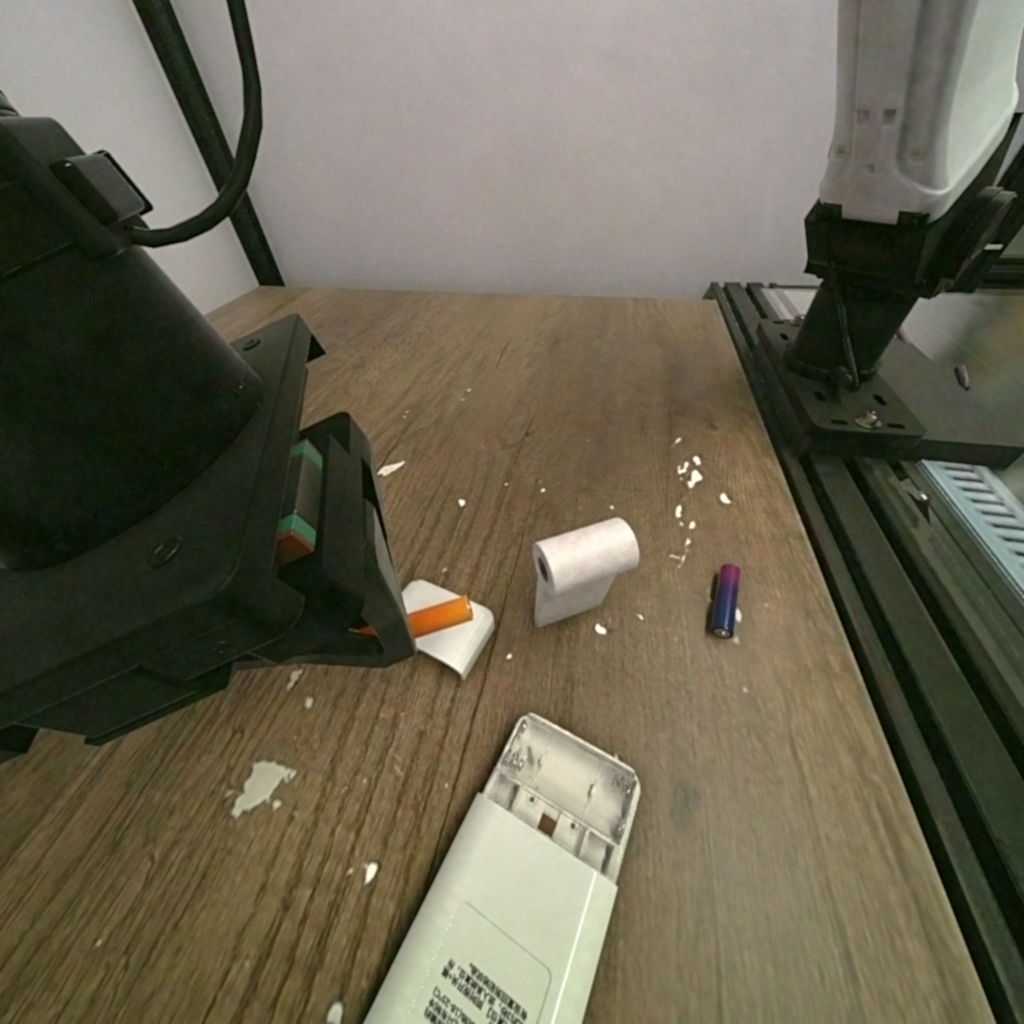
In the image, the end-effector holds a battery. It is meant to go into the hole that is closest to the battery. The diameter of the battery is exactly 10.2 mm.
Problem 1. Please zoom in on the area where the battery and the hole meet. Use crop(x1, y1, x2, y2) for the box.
crop(370, 490, 580, 700)
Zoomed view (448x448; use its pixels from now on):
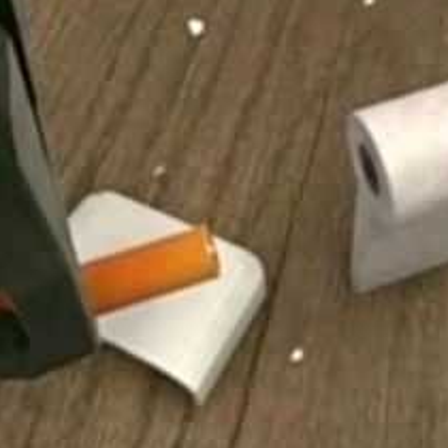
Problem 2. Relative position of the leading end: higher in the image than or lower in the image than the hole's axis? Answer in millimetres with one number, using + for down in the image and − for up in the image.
5
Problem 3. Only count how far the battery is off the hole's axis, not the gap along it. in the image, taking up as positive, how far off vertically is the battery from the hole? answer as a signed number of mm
-5 mm
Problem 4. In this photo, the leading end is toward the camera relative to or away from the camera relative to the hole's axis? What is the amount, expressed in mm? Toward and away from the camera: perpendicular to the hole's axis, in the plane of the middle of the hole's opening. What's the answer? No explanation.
3 mm away
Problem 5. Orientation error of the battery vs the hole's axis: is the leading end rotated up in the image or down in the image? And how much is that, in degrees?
1 degree down
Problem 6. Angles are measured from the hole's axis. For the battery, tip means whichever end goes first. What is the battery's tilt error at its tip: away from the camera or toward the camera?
The tip is off by 6° toward the camera.
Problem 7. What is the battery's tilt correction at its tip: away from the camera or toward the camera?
The tip needs 6° away from the camera.
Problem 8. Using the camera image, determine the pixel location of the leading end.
(214, 250)
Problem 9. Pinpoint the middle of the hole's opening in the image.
(369, 169)
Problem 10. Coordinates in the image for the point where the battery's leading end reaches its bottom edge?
(222, 277)
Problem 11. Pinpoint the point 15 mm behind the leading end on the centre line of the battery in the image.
(137, 275)
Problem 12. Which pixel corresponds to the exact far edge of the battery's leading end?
(216, 249)
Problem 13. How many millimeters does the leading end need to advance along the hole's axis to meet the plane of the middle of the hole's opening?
32 mm
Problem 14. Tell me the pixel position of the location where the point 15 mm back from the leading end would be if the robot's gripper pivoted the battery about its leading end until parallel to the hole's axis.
(136, 276)
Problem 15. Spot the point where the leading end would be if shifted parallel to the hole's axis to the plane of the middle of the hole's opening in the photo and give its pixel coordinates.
(373, 196)
